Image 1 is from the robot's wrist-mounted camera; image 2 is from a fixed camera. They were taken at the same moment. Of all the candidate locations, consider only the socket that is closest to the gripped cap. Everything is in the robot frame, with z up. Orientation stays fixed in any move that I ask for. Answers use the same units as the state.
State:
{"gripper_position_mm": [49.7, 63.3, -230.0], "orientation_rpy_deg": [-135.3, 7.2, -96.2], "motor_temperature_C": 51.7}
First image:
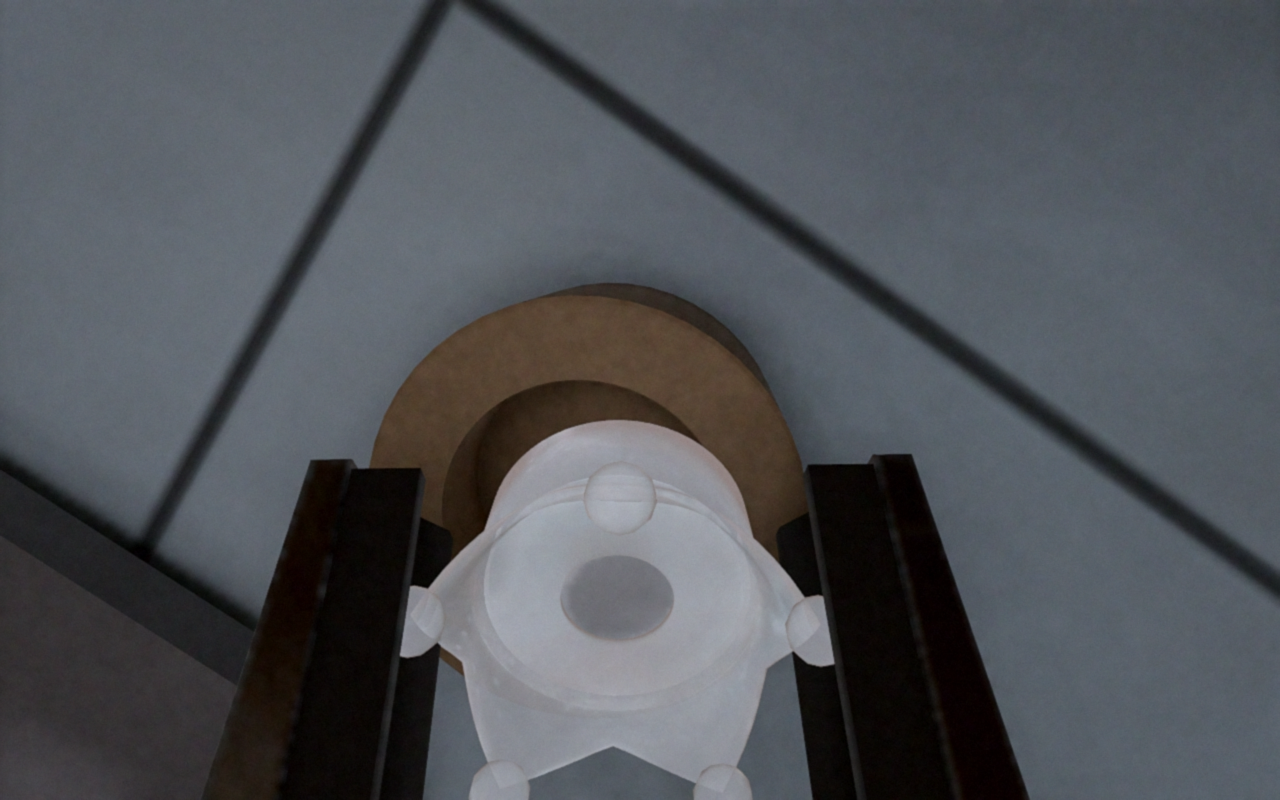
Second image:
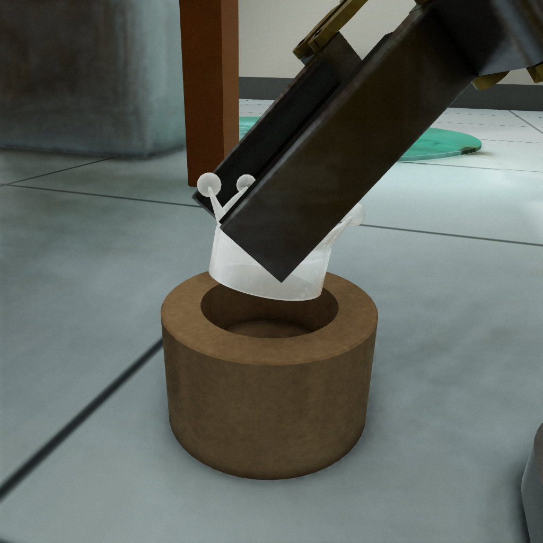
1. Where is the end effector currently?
[49.7, 63.3, -230.0]
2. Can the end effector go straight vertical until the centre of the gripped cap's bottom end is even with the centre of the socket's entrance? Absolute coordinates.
[49.7, 63.3, -235.0]
